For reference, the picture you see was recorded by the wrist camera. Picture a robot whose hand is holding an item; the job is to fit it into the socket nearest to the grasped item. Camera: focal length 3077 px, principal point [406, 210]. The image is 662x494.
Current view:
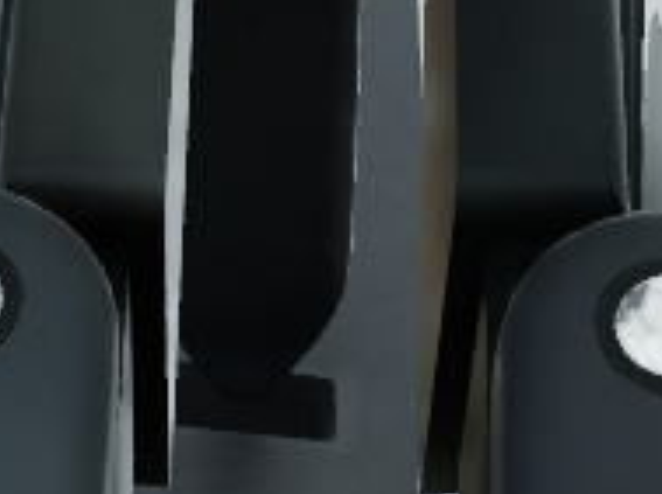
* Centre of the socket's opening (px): [240, 398]
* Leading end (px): [241, 385]
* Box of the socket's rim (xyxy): [142, 356, 336, 442]
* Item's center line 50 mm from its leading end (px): [253, 158]
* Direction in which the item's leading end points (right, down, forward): [-0.07, 0.34, 0.94]
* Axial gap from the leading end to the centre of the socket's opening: 2 mm
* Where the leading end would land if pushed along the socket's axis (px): [238, 401]
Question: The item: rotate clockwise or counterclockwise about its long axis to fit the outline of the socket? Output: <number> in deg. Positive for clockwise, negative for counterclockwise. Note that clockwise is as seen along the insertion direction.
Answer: 3
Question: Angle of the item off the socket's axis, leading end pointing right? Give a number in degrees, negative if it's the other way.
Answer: 2
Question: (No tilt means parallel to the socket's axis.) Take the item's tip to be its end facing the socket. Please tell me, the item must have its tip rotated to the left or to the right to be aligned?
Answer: To the left.
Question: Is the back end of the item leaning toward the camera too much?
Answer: Yes
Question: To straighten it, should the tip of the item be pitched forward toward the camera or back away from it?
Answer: The tip should be pitched forward toward the camera.
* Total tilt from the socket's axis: 31°
